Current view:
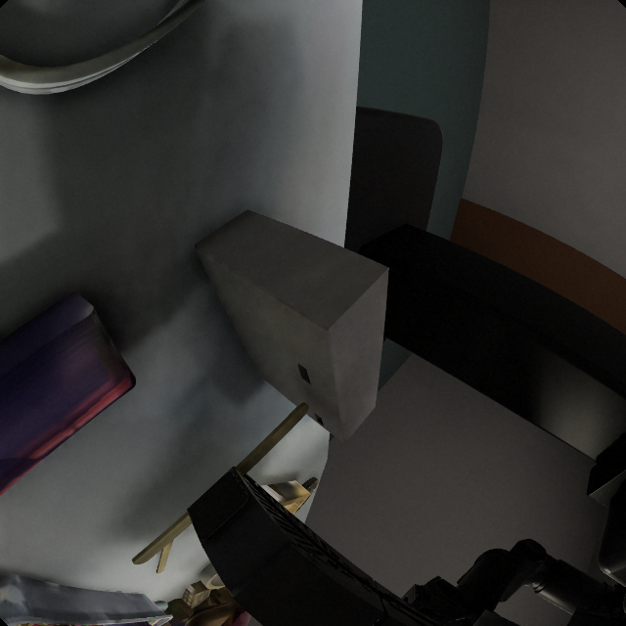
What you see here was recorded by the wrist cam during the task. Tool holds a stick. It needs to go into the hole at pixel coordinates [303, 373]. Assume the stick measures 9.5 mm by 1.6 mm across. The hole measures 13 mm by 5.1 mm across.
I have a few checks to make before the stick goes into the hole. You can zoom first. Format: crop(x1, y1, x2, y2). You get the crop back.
crop(230, 340, 360, 470)
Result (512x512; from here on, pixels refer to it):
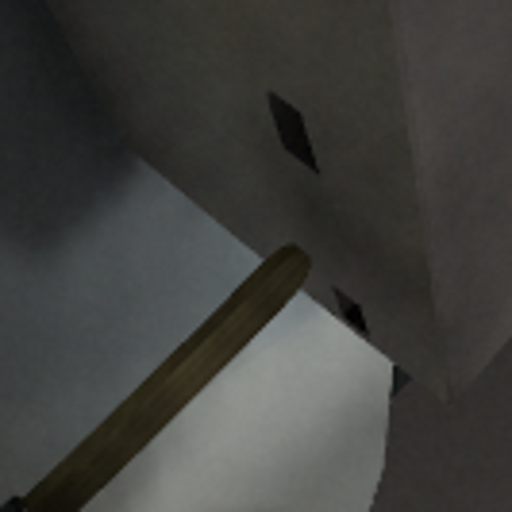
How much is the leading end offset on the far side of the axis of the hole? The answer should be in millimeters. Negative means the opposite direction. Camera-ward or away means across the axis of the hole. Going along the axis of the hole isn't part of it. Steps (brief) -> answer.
Leading end at (304, 253), hole at (291, 131)
Gap along the axis ≈ 4.4 mm
Pushed straight in, it lands at (331, 225)
Its miss has a component of 41.1 px away from the camera
Scale that way ≈ 2.33 px/mm
Offset = 41.1 / 2.33 = 17.6 mm
Answer: 17.6
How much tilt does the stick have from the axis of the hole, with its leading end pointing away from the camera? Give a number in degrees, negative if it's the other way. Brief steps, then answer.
If it were straight, the stick would be seen about 79° from end-on
It's seen about 79° from end-on
Its back end leans 79 - 79 = 0°
Answer: 0
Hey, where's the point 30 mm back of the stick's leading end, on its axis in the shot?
(112, 446)
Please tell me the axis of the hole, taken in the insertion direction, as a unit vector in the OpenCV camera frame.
[0.66, -0.62, 0.42]
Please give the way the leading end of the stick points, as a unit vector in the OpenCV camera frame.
[0.67, -0.62, 0.41]
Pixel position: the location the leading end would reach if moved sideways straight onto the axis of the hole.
(260, 162)
